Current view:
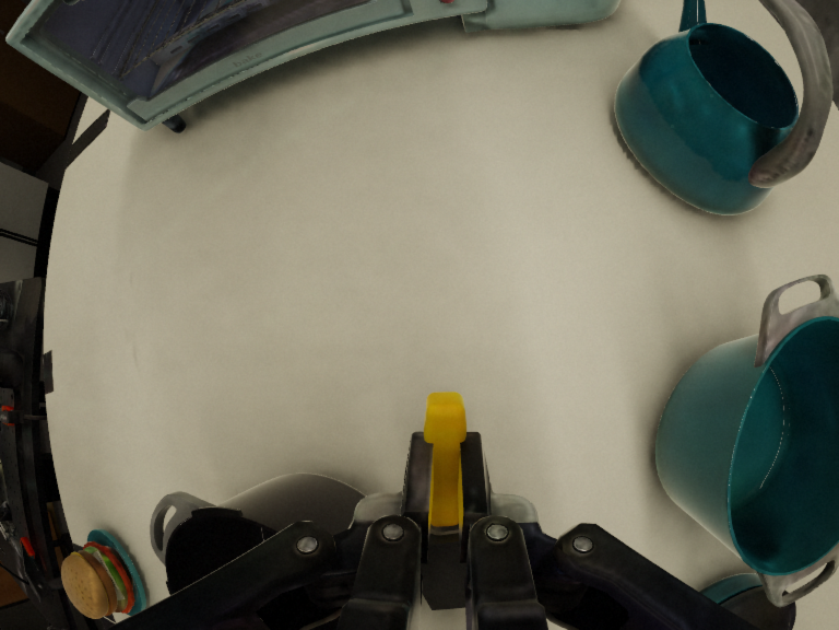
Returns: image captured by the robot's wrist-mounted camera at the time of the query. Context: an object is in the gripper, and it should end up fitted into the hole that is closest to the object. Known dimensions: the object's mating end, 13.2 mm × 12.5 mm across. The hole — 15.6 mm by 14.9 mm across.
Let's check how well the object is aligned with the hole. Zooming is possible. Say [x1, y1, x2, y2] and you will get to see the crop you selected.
[350, 410, 530, 590]
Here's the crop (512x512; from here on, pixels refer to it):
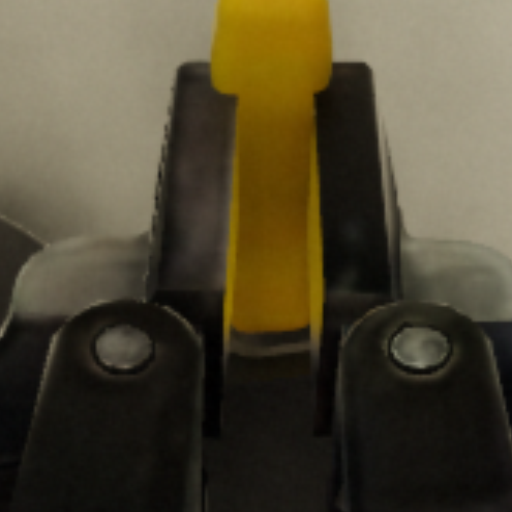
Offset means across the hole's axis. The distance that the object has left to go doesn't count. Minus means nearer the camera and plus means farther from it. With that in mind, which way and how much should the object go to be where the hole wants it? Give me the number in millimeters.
+1 mm
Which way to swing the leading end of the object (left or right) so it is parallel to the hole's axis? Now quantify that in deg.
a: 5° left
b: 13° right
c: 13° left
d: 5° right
b
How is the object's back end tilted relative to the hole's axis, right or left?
Right
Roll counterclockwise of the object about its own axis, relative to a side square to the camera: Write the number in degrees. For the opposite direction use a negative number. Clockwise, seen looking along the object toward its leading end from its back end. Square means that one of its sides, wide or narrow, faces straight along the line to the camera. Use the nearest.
2
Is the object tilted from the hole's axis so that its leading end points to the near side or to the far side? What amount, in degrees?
7° to the far side
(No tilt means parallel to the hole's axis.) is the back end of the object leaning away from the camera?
no
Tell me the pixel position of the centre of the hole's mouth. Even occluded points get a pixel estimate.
(289,304)
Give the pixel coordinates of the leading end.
(268,309)
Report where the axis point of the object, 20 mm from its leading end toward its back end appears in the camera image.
(269,203)
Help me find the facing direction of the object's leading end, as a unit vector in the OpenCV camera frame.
[0.03, 0.95, 0.32]
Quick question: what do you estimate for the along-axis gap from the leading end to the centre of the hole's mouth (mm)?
2
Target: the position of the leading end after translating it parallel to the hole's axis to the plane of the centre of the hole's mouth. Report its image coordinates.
(271,317)
